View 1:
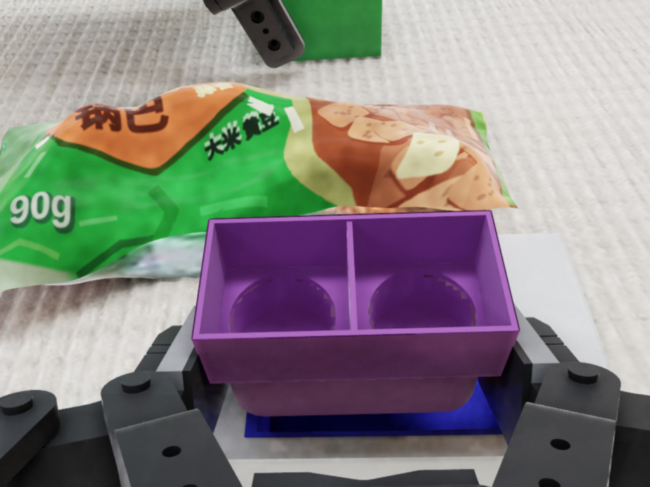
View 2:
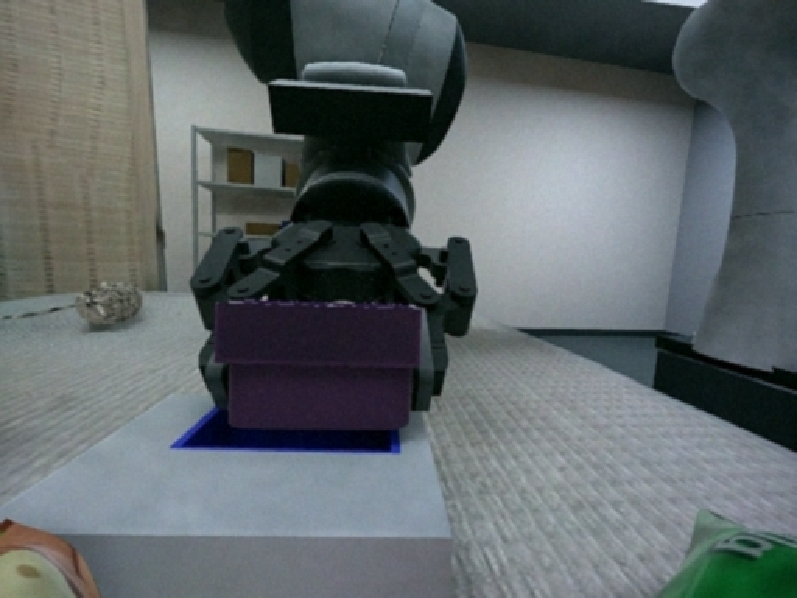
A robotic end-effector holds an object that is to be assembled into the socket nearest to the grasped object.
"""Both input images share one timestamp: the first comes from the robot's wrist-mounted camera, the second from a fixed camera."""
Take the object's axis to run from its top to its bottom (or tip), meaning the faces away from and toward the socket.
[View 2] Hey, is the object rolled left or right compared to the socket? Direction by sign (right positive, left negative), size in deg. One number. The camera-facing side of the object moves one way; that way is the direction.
1

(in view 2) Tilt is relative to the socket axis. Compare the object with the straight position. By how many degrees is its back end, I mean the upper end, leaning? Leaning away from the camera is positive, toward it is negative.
+6°

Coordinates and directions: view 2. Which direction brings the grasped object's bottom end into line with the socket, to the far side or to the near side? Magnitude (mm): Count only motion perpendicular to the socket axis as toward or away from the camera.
Far side, 2 mm

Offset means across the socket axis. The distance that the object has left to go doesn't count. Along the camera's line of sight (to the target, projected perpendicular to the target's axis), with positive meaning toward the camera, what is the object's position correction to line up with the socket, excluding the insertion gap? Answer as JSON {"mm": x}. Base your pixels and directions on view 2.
{"mm": -2}

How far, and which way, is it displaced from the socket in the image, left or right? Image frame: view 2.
8 mm right

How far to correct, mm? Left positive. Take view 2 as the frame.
8 mm

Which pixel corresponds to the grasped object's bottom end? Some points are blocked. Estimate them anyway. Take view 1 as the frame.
(352, 362)

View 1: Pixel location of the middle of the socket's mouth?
(385, 372)

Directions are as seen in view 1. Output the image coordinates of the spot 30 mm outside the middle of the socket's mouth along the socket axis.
(388, 297)

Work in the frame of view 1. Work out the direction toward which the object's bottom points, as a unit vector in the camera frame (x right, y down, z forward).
[0.04, 0.63, 0.77]

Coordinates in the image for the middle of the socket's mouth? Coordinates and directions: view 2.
(299, 424)

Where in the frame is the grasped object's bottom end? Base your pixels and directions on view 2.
(323, 414)

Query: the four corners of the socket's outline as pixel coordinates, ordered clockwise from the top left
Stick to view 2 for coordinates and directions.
(180, 446), (226, 402), (389, 407), (391, 451)

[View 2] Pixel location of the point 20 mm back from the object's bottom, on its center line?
(325, 357)

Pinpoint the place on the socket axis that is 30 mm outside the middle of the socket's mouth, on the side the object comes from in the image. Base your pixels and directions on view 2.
(301, 341)

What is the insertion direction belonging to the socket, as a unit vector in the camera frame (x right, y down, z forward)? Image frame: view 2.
[-0.05, 0.99, 0.12]

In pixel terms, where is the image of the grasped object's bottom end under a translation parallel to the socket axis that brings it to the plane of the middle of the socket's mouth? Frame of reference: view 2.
(323, 425)

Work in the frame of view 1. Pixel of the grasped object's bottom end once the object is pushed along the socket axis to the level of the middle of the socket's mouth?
(352, 371)

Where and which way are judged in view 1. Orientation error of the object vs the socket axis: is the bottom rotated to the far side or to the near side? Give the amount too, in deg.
Far side, 6 degrees

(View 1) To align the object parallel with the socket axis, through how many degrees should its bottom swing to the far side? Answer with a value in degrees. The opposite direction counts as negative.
-6

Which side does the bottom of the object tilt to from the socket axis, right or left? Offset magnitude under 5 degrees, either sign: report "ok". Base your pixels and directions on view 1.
ok
